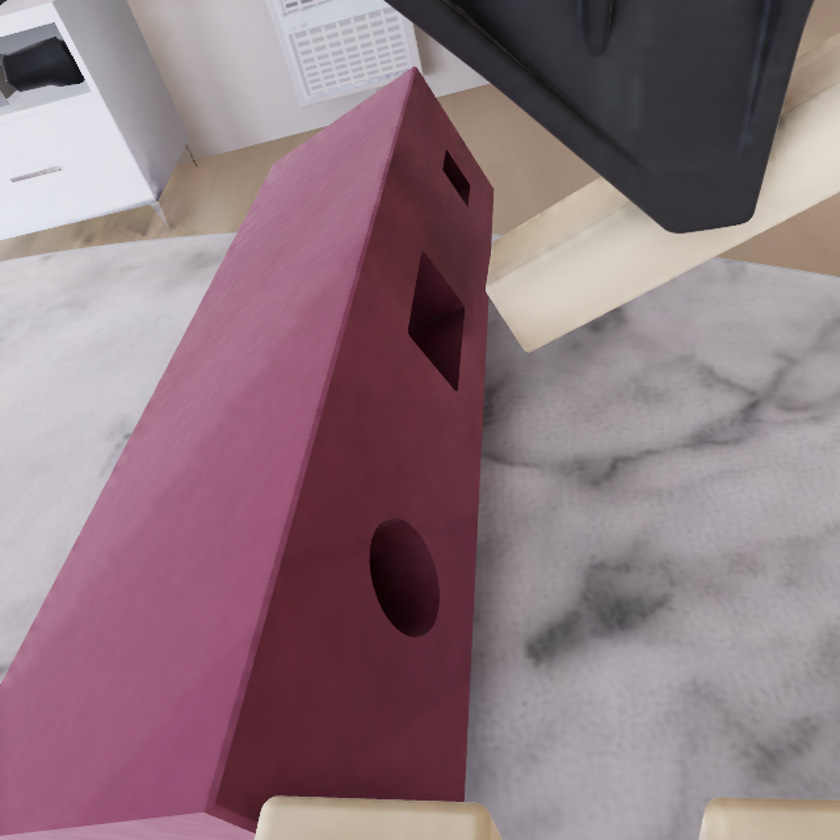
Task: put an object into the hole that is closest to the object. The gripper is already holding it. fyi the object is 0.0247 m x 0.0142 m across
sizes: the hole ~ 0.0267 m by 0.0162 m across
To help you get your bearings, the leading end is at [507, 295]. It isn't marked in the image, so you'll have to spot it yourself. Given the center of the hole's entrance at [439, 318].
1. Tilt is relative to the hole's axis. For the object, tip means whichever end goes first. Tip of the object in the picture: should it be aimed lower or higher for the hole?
higher

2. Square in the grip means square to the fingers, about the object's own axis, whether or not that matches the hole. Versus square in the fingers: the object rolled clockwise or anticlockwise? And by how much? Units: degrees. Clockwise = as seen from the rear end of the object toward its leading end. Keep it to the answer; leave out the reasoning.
13 degrees clockwise

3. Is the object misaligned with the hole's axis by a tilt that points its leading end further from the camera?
no

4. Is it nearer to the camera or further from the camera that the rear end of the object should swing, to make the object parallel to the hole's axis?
nearer

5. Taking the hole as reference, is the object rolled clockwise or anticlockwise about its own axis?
clockwise

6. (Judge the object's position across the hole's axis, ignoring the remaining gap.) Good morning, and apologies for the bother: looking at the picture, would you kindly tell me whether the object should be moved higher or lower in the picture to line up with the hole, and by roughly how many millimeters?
Higher, by 1.6 mm

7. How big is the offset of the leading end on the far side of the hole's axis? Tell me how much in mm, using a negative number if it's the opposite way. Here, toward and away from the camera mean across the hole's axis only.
+1.0

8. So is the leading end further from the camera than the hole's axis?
yes
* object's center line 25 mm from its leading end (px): [635, 223]
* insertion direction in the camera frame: [-0.82, 0.34, 0.46]
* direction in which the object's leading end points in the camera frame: [-0.82, 0.42, 0.40]
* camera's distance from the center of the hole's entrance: 13.5 cm
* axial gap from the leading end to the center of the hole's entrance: 13.7 mm
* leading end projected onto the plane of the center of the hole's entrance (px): [444, 325]
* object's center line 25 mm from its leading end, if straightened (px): [639, 233]
